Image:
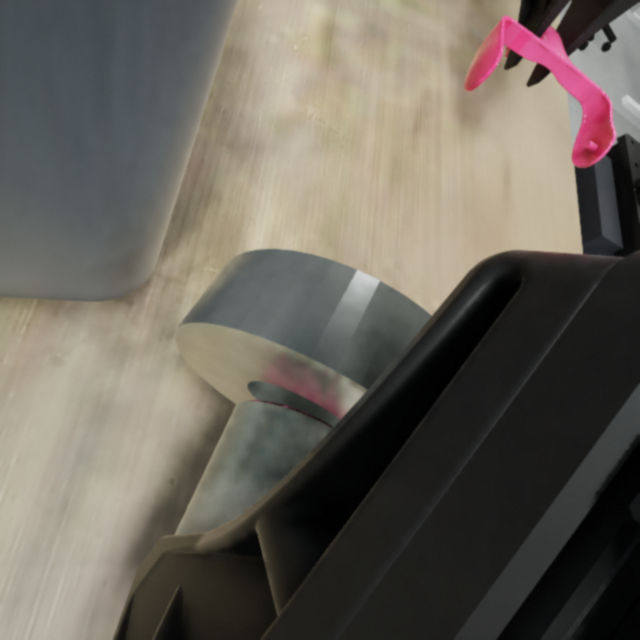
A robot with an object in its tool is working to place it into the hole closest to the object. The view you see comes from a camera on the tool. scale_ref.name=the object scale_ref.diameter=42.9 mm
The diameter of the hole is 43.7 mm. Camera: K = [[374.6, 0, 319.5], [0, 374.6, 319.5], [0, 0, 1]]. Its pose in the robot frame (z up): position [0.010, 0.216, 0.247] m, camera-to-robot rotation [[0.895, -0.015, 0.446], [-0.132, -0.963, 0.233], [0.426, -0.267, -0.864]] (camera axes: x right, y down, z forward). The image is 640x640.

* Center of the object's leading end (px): (294, 427)
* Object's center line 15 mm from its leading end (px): (278, 470)
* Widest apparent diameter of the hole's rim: 125 px
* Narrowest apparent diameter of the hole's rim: 29 px
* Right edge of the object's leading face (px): (351, 450)
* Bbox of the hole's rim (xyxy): [247, 381, 358, 445]
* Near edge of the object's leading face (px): (302, 409)
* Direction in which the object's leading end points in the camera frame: [0.31, -0.79, 0.52]
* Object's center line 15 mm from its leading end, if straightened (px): (272, 468)
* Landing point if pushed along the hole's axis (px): (300, 414)
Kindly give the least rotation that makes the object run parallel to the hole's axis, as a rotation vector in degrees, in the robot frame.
[5, -4, -5]
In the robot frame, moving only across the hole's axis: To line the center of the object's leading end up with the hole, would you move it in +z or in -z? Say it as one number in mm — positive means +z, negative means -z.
0
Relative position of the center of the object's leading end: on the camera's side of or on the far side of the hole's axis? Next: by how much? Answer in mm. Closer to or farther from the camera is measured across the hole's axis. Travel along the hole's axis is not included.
0 mm
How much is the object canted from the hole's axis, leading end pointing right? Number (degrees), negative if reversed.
-7
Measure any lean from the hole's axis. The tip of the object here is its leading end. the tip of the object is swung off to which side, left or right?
left
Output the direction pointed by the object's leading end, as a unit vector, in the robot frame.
[0.53, 0.84, -0.11]
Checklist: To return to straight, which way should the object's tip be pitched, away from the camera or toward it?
The tip should be pitched 4° toward the camera.
